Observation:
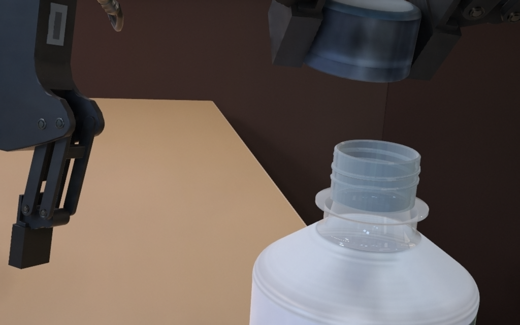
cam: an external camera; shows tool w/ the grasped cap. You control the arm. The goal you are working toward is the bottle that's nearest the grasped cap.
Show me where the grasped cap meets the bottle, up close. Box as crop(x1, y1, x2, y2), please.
crop(120, 0, 410, 290)
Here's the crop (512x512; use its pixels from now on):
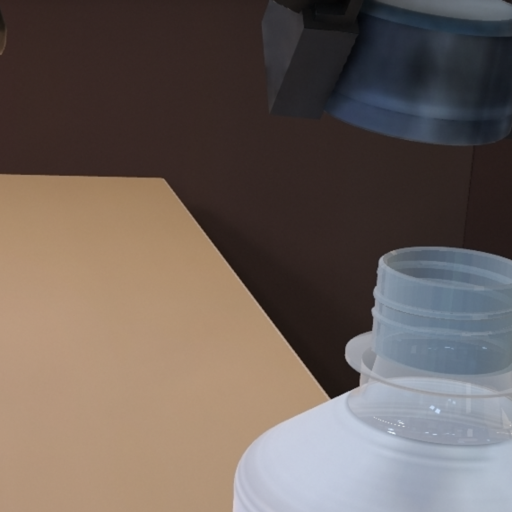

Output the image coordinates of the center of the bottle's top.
[454, 265]

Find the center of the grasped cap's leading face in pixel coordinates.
[410, 113]

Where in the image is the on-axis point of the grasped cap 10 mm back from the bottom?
[423, 49]

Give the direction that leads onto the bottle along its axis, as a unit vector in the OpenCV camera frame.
[-0.06, 0.96, 0.28]

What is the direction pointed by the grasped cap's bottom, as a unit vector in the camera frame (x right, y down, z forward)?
[-0.15, 0.91, 0.40]

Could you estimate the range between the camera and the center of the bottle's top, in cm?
21.4 cm

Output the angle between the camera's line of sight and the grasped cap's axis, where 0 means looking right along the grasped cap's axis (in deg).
75.2

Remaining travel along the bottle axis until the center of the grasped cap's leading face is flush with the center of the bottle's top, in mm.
25.0 mm

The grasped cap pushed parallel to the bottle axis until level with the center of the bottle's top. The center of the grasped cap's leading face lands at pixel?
[394, 270]

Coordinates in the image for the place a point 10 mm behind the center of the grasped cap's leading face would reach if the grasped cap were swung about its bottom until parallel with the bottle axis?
[416, 47]

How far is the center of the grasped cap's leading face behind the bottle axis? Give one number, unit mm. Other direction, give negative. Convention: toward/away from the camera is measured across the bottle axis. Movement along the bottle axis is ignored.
-6.8

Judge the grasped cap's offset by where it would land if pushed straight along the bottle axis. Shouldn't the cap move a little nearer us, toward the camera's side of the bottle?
No

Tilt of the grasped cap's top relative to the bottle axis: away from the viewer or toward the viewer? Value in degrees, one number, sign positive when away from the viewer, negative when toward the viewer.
-6.5

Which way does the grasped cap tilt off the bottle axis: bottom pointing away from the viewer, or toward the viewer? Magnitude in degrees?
6.5° away

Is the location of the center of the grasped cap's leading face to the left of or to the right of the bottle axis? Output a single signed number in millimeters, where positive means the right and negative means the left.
-9.5

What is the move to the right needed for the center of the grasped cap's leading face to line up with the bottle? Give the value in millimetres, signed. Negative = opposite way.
9.5
